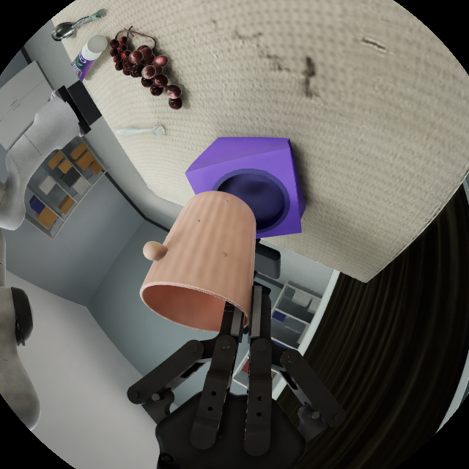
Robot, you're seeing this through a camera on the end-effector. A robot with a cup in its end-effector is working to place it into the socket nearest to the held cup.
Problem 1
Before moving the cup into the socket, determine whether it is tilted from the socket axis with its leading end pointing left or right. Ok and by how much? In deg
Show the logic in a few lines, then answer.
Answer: Leading end at (218, 221)
50 mm back along its center line: (207, 261)
If it were straight, that would be at (207, 261)
The difference has a component of 0.8 px left
At about 1.21 px/mm, that's 0.8 / 1.21 = 0.7 mm
Its rear end leans asin(0.7 / 50) = 1° that way, so its leading end points right
Answer: Right, 1°
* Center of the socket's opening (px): (249, 204)
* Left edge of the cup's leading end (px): (183, 215)
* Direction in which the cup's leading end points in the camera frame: [0.13, -0.69, 0.71]
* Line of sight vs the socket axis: 36°
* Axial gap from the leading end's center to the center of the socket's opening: 34.7 mm
